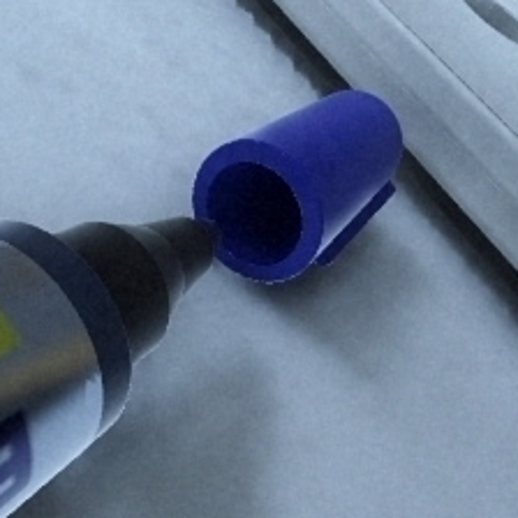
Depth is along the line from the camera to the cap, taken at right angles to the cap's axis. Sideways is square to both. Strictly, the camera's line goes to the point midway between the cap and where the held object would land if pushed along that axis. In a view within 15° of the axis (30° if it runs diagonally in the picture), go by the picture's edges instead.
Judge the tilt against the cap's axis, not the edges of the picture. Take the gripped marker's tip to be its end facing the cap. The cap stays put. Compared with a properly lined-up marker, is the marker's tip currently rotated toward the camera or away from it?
The tip is rotated 7.3° away from the camera.
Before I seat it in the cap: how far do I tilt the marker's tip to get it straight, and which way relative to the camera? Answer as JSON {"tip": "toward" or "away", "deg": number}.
{"tip": "toward", "deg": 7.3}
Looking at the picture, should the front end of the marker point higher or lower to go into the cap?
higher
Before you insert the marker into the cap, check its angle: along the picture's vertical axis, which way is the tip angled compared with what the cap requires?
Down
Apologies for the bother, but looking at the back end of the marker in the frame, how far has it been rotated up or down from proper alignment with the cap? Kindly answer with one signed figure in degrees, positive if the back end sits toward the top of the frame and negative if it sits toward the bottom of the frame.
+2.5°
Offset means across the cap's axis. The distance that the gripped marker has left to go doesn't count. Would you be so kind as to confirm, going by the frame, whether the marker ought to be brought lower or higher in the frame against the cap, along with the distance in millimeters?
Lower, 1 mm
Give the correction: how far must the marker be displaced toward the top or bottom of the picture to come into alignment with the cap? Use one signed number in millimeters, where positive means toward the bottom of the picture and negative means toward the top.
+1 mm
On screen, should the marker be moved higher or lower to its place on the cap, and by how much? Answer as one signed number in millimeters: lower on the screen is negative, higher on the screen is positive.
-1 mm
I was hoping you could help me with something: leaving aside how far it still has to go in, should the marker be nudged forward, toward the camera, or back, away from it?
back
